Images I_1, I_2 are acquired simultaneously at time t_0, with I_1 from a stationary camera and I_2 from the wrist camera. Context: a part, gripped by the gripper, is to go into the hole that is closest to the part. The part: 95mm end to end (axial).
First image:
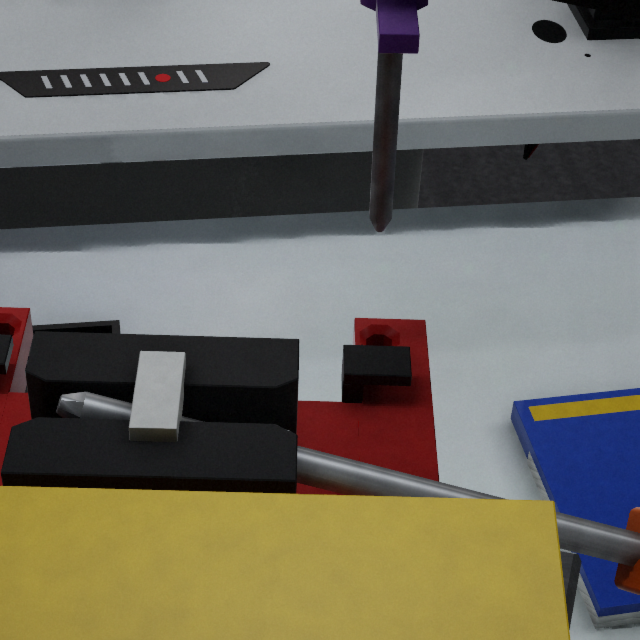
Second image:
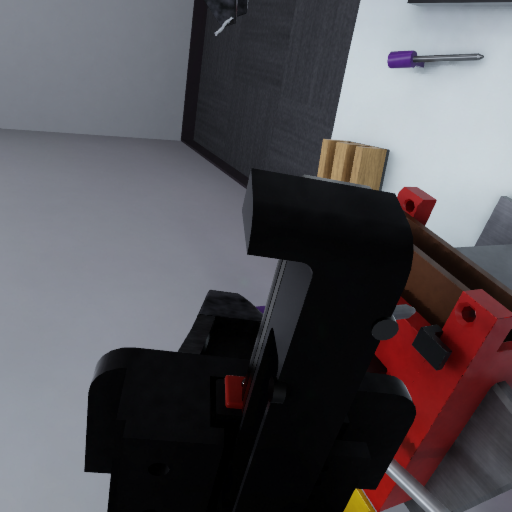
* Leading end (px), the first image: (379, 230)
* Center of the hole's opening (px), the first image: (379, 337)
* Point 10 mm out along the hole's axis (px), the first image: (382, 310)
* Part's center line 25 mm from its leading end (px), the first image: (384, 153)
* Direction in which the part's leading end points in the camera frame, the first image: [-0.02, 0.76, 0.65]
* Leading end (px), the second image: (414, 310)
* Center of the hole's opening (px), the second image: (465, 314)
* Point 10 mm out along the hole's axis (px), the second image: (450, 317)
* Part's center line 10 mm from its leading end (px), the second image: (396, 312)
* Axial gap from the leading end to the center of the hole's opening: 33.8 mm
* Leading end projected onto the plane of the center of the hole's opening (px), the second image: (467, 302)
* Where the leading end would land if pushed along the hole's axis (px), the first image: (371, 325)
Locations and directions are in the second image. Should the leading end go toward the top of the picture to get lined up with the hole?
No
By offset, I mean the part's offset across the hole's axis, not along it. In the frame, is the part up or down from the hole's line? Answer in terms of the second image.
It's up from the line in the frame.
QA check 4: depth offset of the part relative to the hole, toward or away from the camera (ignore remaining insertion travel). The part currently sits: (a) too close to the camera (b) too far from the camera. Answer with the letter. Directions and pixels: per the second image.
a
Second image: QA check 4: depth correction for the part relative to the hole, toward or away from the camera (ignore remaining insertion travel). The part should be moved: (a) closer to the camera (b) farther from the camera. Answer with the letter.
b
